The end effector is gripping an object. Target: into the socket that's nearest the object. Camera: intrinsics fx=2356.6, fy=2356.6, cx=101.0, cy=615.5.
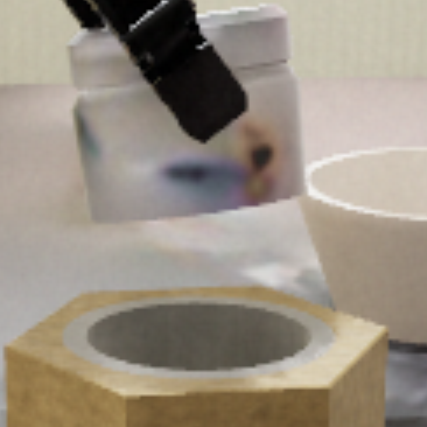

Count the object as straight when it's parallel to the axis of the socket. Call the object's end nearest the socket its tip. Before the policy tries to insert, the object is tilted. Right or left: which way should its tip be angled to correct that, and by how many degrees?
Left, 8 degrees
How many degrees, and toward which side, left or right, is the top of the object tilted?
8 degrees, left
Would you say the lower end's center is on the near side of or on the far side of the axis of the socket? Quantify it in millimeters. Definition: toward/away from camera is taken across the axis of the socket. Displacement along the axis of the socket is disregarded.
Can't tell exactly from this view: probably between 2.0 mm to the near side and 12.0 mm to the far side. I'd look again from closer, or from another side.
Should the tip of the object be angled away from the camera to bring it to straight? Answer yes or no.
yes
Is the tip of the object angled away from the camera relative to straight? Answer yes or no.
no
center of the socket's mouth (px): [198, 335]
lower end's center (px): [198, 205]
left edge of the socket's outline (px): [85, 334]
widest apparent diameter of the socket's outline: 225 px
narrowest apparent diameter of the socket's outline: 68 px
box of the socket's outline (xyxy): [86, 302, 310, 370]
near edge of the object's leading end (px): [195, 215]
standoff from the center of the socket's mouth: 36.6 mm
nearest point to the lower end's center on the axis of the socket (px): [199, 205]
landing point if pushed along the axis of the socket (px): [196, 334]
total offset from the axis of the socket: 0.8 mm
